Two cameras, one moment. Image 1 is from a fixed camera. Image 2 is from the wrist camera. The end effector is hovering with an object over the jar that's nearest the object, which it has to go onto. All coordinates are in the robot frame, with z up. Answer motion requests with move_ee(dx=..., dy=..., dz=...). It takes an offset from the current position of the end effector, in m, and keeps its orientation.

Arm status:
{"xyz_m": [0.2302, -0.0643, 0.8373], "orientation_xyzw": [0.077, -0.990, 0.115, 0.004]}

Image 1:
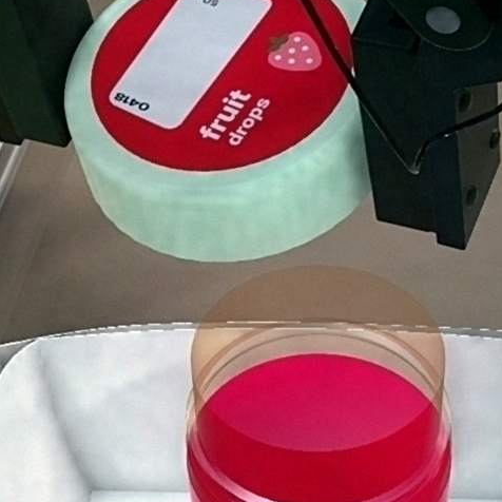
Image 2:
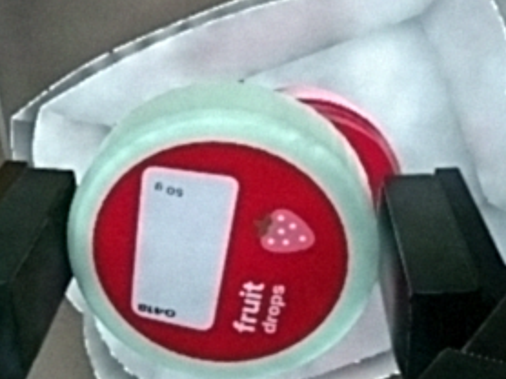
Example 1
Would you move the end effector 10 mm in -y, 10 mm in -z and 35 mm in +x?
move_ee(dx=0.0350, dy=-0.0100, dz=-0.0100)
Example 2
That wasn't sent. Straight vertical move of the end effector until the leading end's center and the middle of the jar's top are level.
move_ee(dx=0.0000, dy=0.0000, dz=-0.0406)
